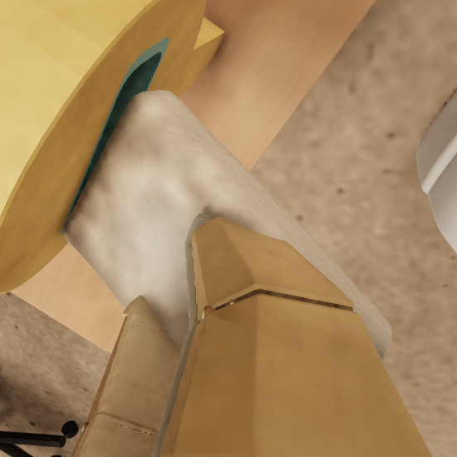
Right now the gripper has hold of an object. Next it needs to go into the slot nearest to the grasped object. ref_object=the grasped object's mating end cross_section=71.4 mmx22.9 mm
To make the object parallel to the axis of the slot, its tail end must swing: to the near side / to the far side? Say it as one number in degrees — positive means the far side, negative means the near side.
+15
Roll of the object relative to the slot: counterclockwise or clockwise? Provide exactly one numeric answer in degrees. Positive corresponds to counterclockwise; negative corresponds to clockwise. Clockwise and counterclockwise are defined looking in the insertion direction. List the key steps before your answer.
Across its leading end, its midline runs from (76, 221) to (147, 88)
Matched to the slot, that would run from (82, 219) to (140, 89)
So it's rolled about 5° clockwise
Answer: -5
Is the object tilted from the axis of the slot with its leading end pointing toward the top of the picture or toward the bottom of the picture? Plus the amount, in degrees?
12° up
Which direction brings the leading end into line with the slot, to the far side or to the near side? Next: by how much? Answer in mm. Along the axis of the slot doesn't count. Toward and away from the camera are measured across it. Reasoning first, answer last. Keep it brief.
Leading end at (107, 162), slot at (109, 146)
Gap along the axis ≈ 2.8 mm
Pushed straight in, it lands at (101, 158)
Its miss has a component of 0.5 px to the near side
Scale that way ≈ 0.58 px/mm
Offset = 0.5 / 0.58 = 0.9 mm
Answer: 0.9 mm to the far side
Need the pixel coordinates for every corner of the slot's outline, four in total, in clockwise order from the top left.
(127, 73), (166, 46), (98, 194), (61, 231)
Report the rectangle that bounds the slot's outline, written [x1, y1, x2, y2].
[61, 46, 166, 231]
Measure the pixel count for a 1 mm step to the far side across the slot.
0.6
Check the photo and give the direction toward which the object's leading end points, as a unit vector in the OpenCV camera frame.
[-0.67, -0.71, 0.21]
